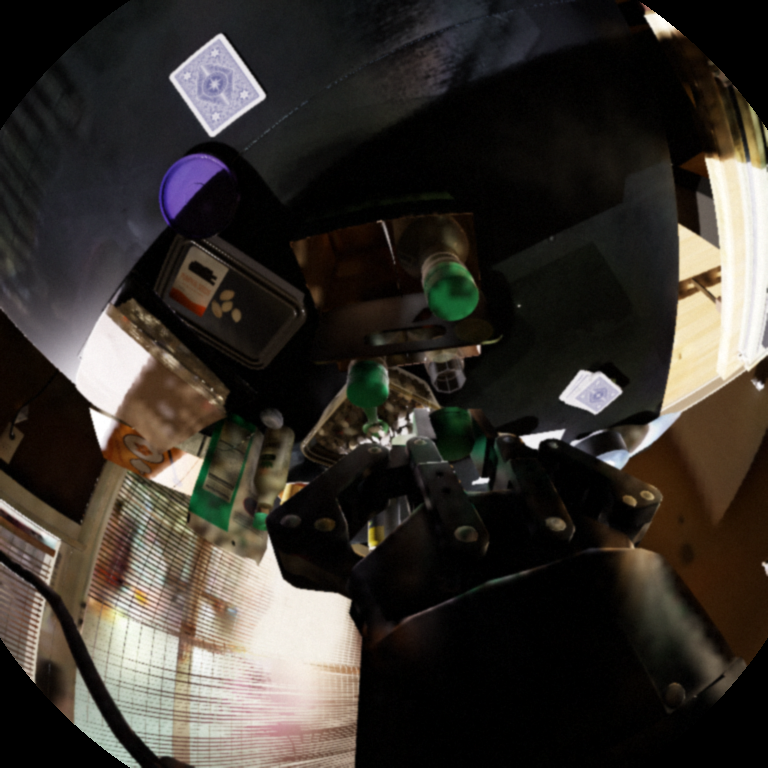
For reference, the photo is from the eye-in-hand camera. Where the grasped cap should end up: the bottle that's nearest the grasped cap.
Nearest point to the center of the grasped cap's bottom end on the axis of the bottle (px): (456, 418)
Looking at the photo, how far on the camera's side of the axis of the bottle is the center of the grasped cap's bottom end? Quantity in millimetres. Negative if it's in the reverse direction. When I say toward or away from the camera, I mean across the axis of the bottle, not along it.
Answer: -1.4
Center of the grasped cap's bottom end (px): (447, 421)
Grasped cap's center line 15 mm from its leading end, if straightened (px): (452, 444)
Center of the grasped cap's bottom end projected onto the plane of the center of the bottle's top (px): (440, 384)
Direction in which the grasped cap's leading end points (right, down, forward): [0.01, -0.71, 0.70]
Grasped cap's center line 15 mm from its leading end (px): (451, 444)
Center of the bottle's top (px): (448, 381)
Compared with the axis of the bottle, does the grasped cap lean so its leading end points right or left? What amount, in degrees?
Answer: Right, 1.6°
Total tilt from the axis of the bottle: 1.6°
